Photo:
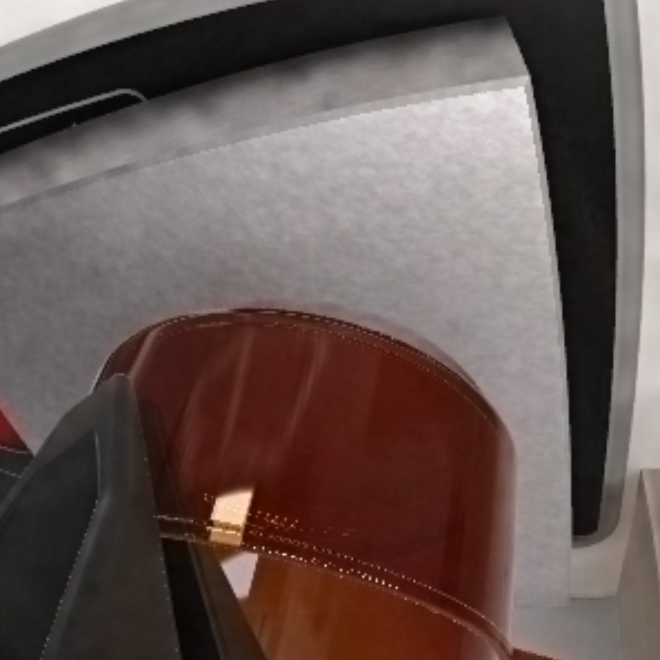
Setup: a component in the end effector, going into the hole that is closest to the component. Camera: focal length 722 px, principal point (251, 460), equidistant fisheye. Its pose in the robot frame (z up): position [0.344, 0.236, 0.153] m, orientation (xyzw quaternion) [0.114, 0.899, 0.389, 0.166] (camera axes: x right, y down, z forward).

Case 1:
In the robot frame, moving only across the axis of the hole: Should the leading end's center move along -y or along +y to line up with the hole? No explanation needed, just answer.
+y
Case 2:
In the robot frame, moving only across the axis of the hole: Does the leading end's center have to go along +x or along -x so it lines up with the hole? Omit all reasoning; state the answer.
+x
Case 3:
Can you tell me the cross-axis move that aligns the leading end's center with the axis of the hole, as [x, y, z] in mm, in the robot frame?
[7.4, 19.7, 0.0]
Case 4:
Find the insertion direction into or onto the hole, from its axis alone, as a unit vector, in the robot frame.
[0.00, 0.00, -1.00]
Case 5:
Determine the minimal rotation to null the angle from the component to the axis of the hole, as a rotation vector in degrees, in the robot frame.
[12, -7, 0]
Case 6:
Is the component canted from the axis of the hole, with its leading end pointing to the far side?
no
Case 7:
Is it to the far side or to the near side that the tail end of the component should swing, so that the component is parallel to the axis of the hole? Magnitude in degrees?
near side, 14°
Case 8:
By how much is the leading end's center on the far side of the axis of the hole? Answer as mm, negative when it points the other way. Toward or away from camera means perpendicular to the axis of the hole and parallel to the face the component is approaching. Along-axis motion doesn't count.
-21
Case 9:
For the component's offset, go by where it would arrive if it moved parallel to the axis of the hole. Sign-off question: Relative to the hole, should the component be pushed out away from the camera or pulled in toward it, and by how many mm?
Out away from the camera, 21 mm
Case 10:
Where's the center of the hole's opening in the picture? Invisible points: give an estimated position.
(309, 455)
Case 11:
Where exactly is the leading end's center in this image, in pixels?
(304, 438)
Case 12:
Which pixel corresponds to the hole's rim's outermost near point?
(342, 304)
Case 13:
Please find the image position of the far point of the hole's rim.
(285, 557)
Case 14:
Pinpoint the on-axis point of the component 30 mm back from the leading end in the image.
(268, 587)
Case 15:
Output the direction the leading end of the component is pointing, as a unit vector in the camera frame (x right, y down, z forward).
[0.24, -0.87, 0.44]
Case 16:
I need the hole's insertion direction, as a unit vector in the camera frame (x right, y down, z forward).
[0.21, -0.74, 0.64]
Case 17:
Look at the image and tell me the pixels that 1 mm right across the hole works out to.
4.5
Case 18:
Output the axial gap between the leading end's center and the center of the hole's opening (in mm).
15 mm
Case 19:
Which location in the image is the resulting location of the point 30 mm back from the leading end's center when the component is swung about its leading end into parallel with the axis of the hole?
(274, 570)
